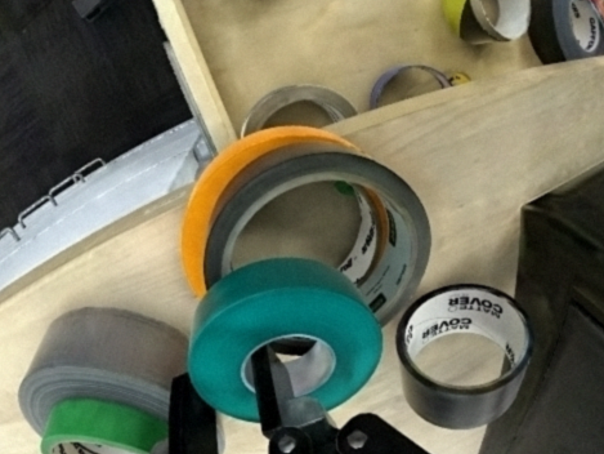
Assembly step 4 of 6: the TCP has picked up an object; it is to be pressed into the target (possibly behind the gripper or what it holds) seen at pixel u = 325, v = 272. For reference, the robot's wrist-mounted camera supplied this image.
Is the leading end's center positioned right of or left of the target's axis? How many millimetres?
Left, 24.8 mm
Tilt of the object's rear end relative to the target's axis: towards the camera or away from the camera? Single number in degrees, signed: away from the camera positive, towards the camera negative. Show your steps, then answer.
If it were straight, the object would be seen about 45° from end-on
It's seen about 42° from end-on
Its rear end leans 45 - 42 = 3° towards the camera, so its leading end points away from the camera
Final answer: -3
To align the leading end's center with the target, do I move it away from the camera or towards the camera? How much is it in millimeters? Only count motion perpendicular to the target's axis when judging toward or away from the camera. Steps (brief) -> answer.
Leading end at (281, 334), target at (325, 272)
Gap along the axis ≈ 7.0 mm
Pushed straight in, it lands at (278, 323)
Its miss has a component of 33.9 px away from the camera
Scale that way ≈ 1.89 px/mm
Offset = 33.9 / 1.89 = 17.9 mm
Final answer: Towards, 17.9 mm
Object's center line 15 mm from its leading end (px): (287, 360)
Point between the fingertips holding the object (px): (232, 372)
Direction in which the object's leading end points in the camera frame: [-0.21, -0.43, 0.88]
